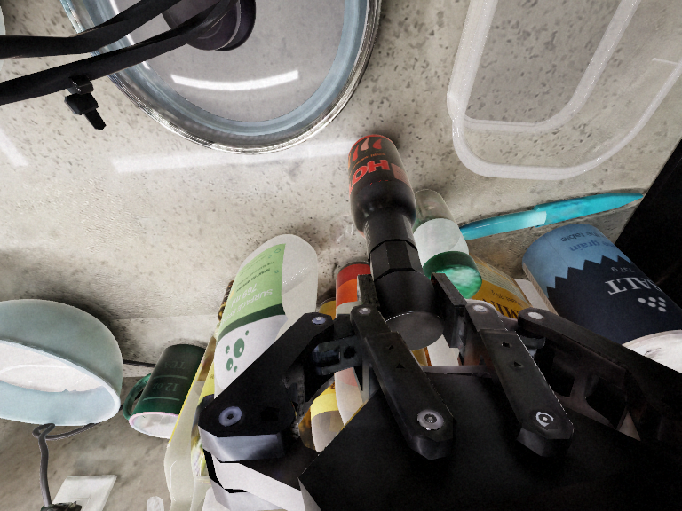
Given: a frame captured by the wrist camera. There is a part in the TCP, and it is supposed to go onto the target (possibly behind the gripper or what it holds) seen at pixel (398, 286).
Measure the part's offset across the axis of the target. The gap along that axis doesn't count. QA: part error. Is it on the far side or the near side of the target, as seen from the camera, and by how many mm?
Far side, 2 mm

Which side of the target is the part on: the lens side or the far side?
the far side

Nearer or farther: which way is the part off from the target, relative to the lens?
Farther
